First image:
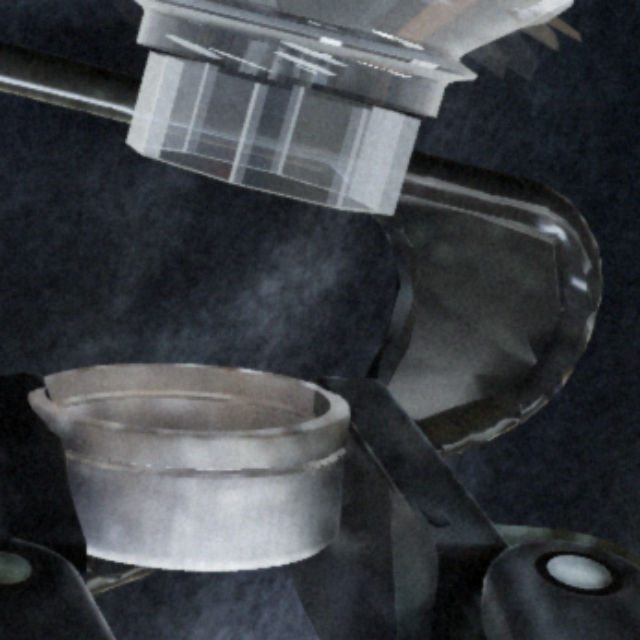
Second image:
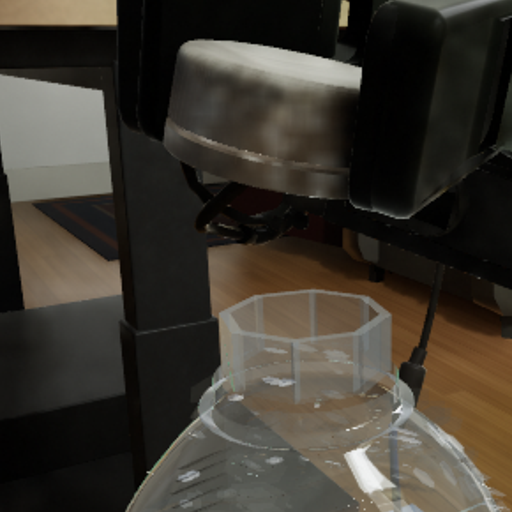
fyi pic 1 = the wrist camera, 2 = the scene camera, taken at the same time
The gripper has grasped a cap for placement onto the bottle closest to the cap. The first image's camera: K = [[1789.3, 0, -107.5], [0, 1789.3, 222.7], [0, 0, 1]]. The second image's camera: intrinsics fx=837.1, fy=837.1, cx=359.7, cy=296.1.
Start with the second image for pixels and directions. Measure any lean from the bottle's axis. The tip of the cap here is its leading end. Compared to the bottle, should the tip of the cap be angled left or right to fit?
Right.
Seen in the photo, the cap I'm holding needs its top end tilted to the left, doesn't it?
Yes
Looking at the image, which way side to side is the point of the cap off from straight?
Left
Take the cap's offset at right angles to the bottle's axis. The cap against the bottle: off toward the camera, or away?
toward the camera
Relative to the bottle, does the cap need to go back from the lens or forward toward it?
Back from the lens, 4.6 mm.
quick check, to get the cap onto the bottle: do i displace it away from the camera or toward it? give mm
away from the camera, 4.6 mm
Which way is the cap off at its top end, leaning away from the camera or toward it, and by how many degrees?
Toward the camera, 5°
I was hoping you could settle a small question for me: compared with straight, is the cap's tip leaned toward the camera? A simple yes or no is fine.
No
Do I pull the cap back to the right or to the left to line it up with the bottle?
right
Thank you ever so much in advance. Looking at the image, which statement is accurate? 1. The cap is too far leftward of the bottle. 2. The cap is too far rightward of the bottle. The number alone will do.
1
